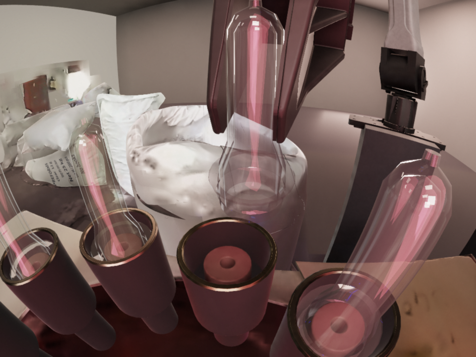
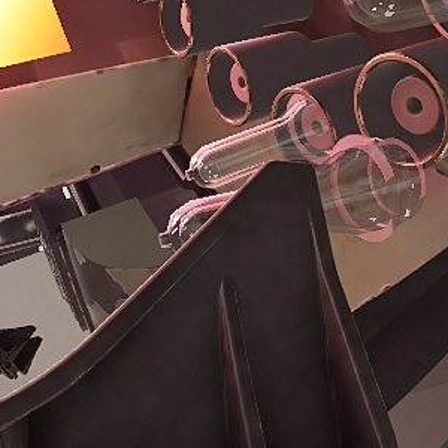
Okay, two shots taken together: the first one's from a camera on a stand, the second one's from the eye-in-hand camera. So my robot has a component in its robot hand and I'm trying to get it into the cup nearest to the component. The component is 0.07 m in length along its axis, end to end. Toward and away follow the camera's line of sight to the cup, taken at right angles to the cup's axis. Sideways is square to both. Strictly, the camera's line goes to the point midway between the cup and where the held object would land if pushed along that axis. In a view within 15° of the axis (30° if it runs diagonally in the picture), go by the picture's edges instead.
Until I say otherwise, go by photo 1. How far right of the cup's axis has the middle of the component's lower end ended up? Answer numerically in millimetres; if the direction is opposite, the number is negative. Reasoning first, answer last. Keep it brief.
Leading end at (250, 199), cup at (226, 247)
Gap along the axis ≈ 12.7 mm
Pushed straight in, it lands at (249, 223)
Its miss has a component of 22.8 px right
Scale that way ≈ 2.45 px/mm
Offset = 22.8 / 2.45 = 9.3 mm
Answer: 9.3
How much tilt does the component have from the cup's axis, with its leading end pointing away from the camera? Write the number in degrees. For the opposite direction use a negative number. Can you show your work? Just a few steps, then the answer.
If it were straight, the component would be seen about 56° from end-on
It's seen about 45° from end-on
Its back end leans 56 - 45 = 11° towards the camera, so its leading end points away from the camera
Answer: 11
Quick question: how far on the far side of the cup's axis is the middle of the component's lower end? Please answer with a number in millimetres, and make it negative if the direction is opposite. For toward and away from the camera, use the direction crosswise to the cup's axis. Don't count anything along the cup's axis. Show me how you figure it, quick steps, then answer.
Photo 1: leading end at (250, 199), cup at (226, 247)
Photo 2: leading end at (395, 179), cup at (398, 113)
Let g be the gap along the axis, d the offset away from photo 1's camera, and s the offset to the right in photo 1
s ≈ 9.3 mm
In photo 1 it looks 18.8 mm out along the axis: 0.69 g + 0.72 d - 0.06 s = 18.8
In photo 2 it looks 8.7 mm out along the axis: 0.65 g - 0.38 d + 0.65 s = 8.7
Solving: g = 12.7 mm, d = 14.7 mm
Answer: 14.7
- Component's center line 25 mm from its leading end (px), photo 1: (253, 144)
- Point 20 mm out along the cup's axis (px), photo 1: (225, 205)
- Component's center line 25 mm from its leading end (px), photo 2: (326, 199)
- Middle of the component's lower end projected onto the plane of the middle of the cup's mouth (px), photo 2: (419, 164)
